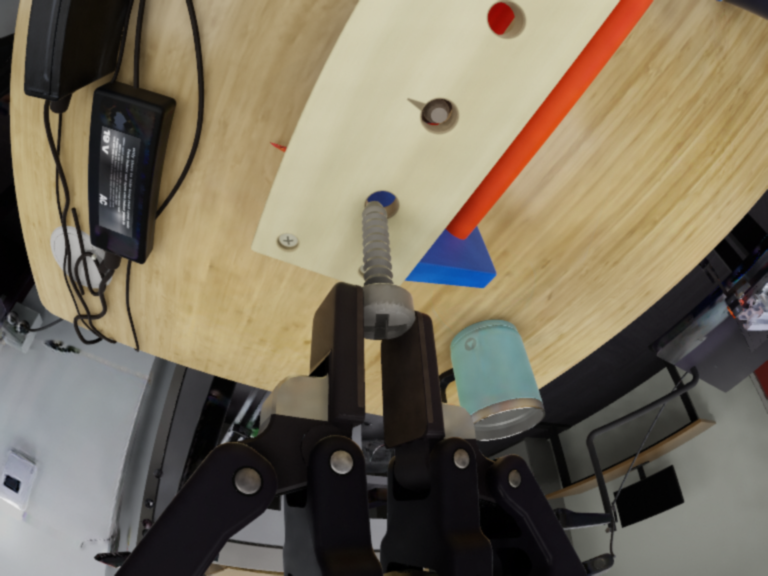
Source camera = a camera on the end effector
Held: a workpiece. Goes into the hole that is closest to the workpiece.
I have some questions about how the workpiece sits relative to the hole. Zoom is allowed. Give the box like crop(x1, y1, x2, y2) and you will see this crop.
crop(310, 160, 420, 270)
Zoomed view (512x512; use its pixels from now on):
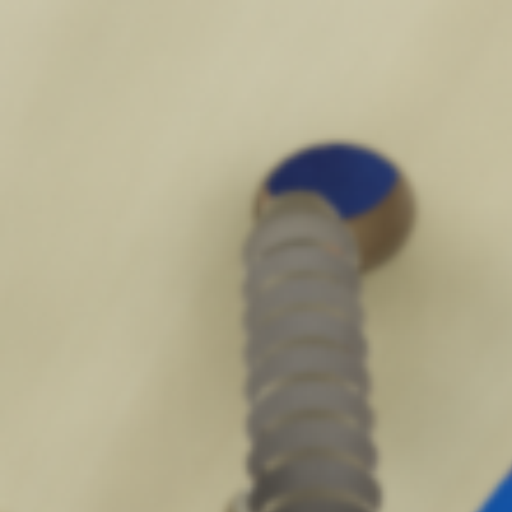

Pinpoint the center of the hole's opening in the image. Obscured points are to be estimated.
(335, 212)

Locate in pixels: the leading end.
(297, 216)

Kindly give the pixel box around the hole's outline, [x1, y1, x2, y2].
[260, 148, 409, 274]

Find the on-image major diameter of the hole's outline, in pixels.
150 px

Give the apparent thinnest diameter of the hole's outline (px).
125 px

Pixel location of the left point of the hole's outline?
(259, 218)

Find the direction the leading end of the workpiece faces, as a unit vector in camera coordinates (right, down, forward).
[-0.06, -0.82, 0.57]

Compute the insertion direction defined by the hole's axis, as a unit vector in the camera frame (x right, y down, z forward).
[-0.05, -0.71, 0.70]

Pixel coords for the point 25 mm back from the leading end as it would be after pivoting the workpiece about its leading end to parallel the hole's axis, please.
(308, 415)

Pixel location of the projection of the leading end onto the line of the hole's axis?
(336, 231)

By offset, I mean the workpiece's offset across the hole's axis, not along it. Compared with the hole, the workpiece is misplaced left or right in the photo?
Left

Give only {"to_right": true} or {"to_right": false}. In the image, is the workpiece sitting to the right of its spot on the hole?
{"to_right": false}

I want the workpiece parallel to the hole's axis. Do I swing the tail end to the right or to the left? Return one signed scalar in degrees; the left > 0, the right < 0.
0

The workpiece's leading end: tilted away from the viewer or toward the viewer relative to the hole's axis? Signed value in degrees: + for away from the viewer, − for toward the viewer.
-10

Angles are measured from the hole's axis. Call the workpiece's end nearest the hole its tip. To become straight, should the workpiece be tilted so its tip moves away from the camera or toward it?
It should be tilted so its tip moves away from the camera.

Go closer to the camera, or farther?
Farther.

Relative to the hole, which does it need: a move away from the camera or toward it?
away
